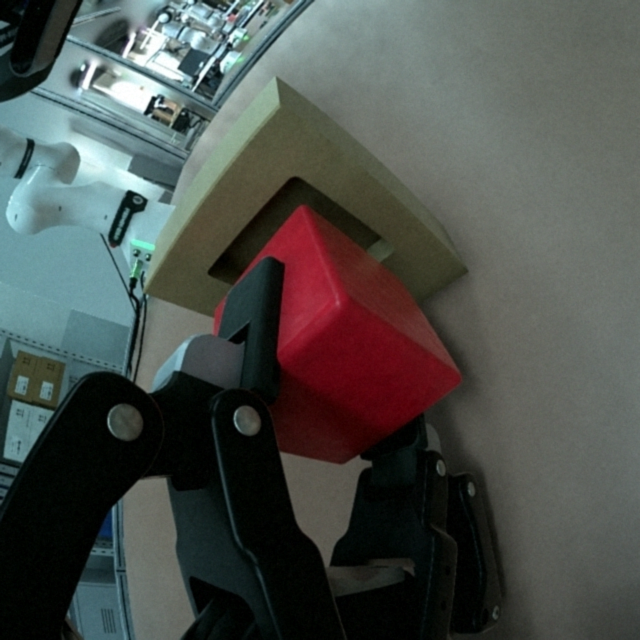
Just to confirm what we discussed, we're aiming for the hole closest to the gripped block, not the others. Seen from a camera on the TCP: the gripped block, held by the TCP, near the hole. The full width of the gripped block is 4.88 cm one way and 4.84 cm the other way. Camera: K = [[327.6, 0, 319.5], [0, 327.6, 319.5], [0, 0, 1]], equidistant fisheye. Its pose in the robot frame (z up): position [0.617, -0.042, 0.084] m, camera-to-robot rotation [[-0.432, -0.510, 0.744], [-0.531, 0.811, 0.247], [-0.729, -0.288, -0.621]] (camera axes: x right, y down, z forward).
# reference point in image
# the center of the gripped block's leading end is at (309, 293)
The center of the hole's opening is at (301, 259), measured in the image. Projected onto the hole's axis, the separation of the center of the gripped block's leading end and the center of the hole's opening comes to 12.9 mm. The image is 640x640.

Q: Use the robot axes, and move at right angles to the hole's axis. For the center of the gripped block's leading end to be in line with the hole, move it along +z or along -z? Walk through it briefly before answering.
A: Move right ≈ -0.9 mm, along [-0.33, -0.65, -0.69]
Move to the far side ≈ -4.1 mm, along [0.31, 0.61, -0.72]
z: -0.9 × -0.69 + -4.1 × -0.72 = 3.6 mm
So: +z
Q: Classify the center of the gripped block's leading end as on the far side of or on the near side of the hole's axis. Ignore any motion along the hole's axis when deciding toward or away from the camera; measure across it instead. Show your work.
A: Leading end at (309, 293), hole at (301, 259)
Gap along the axis ≈ 12.9 mm
Pushed straight in, it lands at (305, 267)
Its miss has a component of 7.7 px to the far side
Scale that way ≈ 1.86 px/mm
Offset = 7.7 / 1.86 = 4.1 mm
So: Far side
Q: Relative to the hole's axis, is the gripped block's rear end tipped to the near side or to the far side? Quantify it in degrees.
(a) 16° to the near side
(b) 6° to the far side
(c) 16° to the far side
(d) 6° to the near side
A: a
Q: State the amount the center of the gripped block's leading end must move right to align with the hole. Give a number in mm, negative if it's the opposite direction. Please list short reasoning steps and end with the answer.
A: Leading end at (309, 293), hole at (301, 259)
Gap along the axis ≈ 12.9 mm
Pushed straight in, it lands at (305, 267)
Its miss has a component of 2.3 px right
Scale that way ≈ 2.72 px/mm
Offset = 2.3 / 2.72 = 0.8 mm
So: -0.8
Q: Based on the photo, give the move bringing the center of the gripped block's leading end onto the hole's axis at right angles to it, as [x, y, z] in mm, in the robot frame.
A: [-1.0, -2.0, 3.6]
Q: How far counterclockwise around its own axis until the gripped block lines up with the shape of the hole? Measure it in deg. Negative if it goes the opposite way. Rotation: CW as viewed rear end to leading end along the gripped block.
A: 1
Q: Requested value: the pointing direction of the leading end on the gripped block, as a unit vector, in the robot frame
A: [0.96, -0.23, -0.15]
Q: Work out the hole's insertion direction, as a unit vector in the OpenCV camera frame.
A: [-0.14, -0.82, 0.55]
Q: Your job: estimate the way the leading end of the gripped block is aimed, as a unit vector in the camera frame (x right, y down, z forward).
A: [-0.19, -0.63, 0.75]
